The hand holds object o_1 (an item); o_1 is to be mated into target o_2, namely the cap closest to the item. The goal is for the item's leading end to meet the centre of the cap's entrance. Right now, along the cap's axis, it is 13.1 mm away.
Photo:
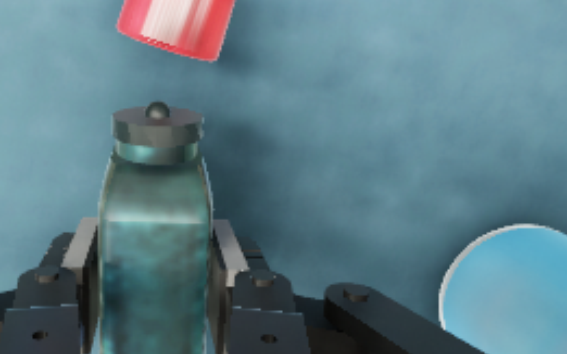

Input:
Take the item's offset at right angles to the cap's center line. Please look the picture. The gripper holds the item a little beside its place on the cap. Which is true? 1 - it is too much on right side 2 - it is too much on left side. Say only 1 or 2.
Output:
1
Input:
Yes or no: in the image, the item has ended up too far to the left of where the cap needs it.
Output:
No
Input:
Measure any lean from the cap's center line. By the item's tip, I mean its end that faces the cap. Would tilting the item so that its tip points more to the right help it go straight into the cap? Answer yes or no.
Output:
yes
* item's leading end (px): (158, 100)
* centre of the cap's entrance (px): (166, 45)
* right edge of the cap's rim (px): (210, 59)
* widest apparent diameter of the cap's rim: 91 px
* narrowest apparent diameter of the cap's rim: 7 px
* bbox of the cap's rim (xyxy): [123, 31, 209, 60]
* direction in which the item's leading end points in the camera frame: [0.02, -0.96, -0.27]
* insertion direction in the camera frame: [0.30, -0.92, -0.24]
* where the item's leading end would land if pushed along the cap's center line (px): (173, 51)
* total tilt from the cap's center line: 16.1 degrees
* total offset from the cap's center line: 11.2 mm
